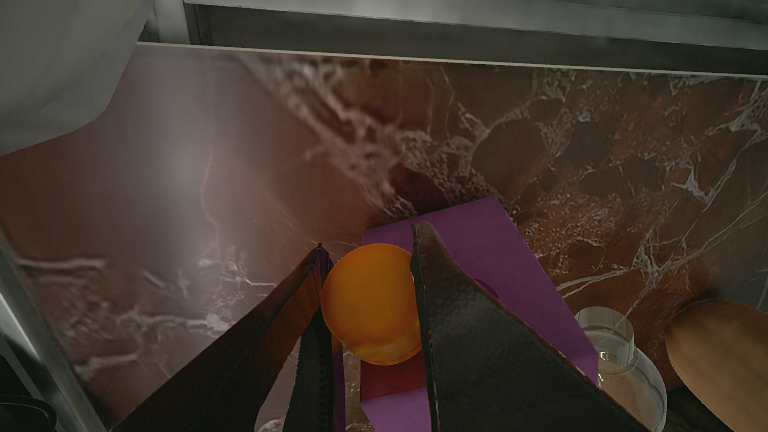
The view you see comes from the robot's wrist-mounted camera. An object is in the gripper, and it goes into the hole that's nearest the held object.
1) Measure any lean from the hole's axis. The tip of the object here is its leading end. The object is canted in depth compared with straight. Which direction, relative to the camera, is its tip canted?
Away from the camera
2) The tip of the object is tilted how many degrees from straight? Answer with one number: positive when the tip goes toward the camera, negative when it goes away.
-19.4°
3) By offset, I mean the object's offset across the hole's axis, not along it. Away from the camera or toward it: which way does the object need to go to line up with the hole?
away
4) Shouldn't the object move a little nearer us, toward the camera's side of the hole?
No
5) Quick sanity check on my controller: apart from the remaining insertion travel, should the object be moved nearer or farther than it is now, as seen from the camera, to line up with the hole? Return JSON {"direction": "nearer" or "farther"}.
{"direction": "farther"}
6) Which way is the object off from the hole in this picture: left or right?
left
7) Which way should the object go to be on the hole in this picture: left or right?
right
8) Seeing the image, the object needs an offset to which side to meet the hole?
The right
